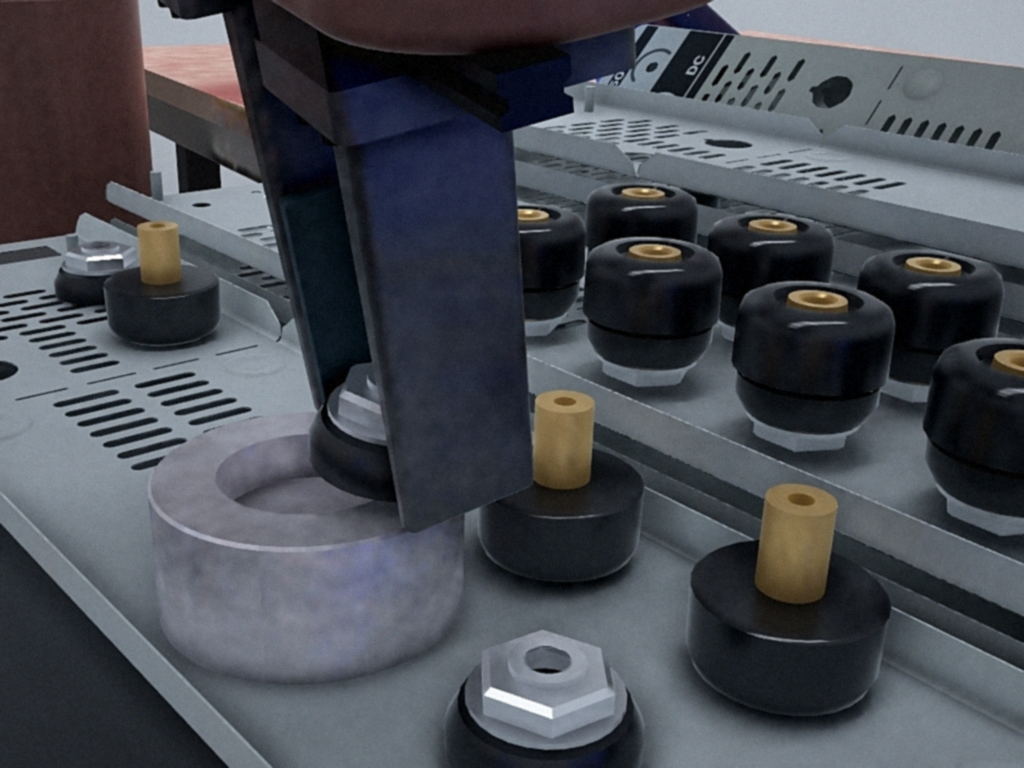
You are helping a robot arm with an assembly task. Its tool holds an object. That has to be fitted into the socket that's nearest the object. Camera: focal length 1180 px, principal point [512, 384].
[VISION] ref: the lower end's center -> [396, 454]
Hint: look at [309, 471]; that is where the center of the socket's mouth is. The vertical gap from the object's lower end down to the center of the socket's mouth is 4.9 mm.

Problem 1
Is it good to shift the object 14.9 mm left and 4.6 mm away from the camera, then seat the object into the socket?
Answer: No. Tilt the object's back end 3° left and 6° away from the camera, pivoting on its lower end. Then make that move, and slide it straight in.
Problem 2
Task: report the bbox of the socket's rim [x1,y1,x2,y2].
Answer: [215, 434, 400, 513]
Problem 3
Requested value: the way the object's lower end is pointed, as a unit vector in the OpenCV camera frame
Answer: [-0.10, 0.88, 0.46]
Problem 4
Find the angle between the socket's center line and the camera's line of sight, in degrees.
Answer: 64°
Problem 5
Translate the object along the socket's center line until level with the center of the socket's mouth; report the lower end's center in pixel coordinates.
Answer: [396, 480]
